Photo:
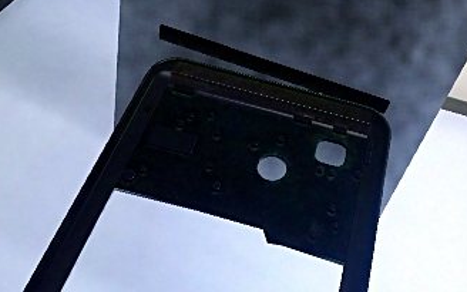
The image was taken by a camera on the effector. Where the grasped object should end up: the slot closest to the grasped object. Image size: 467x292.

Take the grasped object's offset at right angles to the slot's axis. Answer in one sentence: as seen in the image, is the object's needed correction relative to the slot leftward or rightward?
Its needed correction is leftward.
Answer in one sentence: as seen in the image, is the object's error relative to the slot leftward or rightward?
Its error is rightward.
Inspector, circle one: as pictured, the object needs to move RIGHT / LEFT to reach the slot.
Left
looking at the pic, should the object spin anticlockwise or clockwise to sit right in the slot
clockwise
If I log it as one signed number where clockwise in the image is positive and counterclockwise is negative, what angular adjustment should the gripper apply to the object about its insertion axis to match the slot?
5°
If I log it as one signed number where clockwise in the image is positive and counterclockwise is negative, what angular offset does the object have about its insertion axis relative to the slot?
-5°
